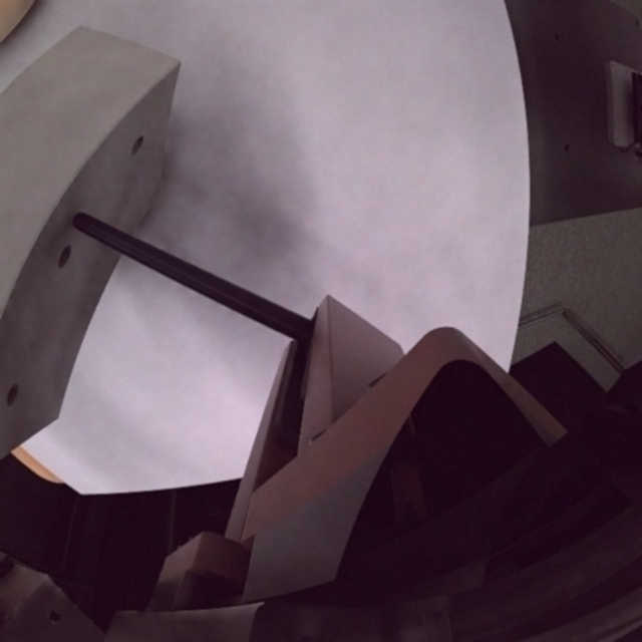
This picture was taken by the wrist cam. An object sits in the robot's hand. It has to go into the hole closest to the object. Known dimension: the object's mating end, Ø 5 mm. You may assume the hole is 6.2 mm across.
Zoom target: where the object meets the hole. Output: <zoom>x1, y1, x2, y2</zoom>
<zoom>40, 120, 200, 280</zoom>
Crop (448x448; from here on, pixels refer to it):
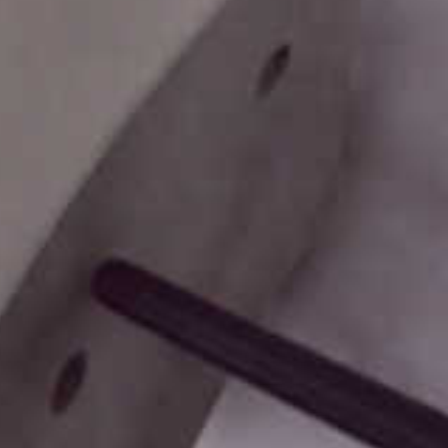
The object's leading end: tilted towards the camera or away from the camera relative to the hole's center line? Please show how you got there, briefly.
If it were straight, the object would be seen about 66° from end-on
It's seen about 69° from end-on
Its rear end leans 69 - 66 = 3° away from the camera, so its leading end points towards the camera
So: Towards
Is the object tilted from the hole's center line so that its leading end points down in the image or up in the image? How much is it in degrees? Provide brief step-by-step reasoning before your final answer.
Leading end at (95, 273)
30 mm back along its center line: (401, 426)
If it were straight, that would be at (402, 424)
The difference has a component of 1.0 px down in the image
At about 12.42 px/mm, that's 1.0 / 12.42 = 0.1 mm
Its rear end leans asin(0.1 / 30) = 0° that way
So: 0°
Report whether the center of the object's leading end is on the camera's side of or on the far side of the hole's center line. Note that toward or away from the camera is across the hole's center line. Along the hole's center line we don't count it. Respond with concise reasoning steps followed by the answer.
Leading end at (95, 273), hole at (70, 382)
Gap along the axis ≈ 0.3 mm
Pushed straight in, it lands at (92, 272)
Its miss has a component of 26.6 px towards the camera
Scale that way ≈ 4.27 px/mm
Offset = 26.6 / 4.27 = 6.2 mm
So: Camera's side
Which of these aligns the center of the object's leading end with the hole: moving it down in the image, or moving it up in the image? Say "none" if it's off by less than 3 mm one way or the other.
Down
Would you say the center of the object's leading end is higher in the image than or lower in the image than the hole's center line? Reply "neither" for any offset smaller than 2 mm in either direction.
Higher
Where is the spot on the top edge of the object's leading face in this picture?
(107, 251)
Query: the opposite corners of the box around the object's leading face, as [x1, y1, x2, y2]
[82, 250, 108, 296]
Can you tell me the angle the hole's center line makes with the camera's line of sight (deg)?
67°
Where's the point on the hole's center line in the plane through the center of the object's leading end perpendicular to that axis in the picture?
(73, 383)
